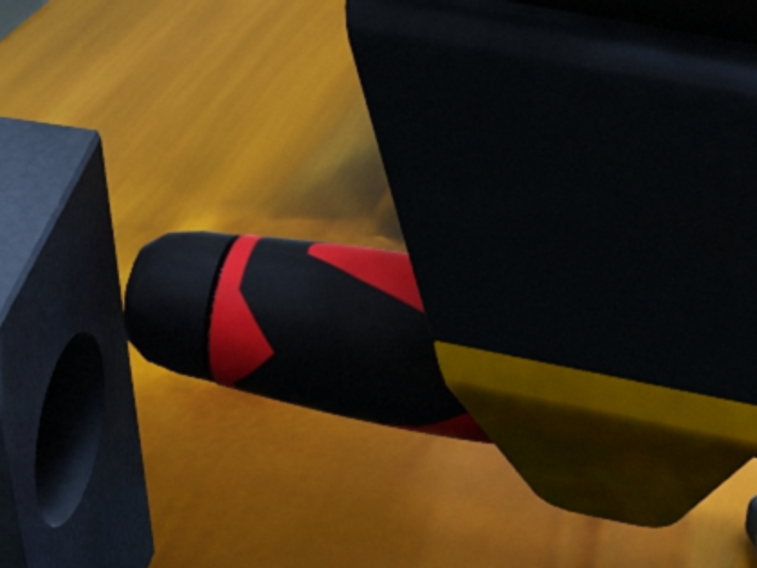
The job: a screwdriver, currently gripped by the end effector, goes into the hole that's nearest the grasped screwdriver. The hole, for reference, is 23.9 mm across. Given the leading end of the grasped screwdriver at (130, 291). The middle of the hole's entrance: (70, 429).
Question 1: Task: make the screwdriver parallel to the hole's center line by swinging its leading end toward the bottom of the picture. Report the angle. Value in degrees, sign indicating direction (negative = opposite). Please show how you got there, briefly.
Leading end at (130, 291)
30 mm back along its center line: (372, 336)
If it were straight, that would be at (373, 329)
The difference has a component of 6.6 px toward the bottom of the picture
At about 8.6 px/mm, that's 6.6 / 8.6 = 0.8 mm
Its back end leans asin(0.8 / 30) = 2° that way, so its leading end points toward the top of the picture
Answer: 2
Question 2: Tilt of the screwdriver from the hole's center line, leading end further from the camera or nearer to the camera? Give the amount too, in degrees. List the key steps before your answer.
Leading end at (130, 291)
30 mm back along its center line: (372, 336)
If it were straight, that would be at (373, 329)
The difference has a component of 0.2 px further from the camera
At about 1.81 px/mm, that's 0.2 / 1.81 = 0.1 mm
Its back end leans asin(0.1 / 30) = 0° that way
Answer: 0°
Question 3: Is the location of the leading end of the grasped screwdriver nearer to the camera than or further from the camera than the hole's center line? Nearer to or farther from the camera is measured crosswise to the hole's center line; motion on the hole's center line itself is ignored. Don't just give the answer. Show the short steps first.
Leading end at (130, 291), hole at (70, 429)
Gap along the axis ≈ 5.2 mm
Pushed straight in, it lands at (89, 284)
Its miss has a component of 4.7 px nearer to the camera
Scale that way ≈ 2.61 px/mm
Offset = 4.7 / 2.61 = 1.8 mm
Answer: nearer
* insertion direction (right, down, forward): [-0.96, -0.17, 0.24]
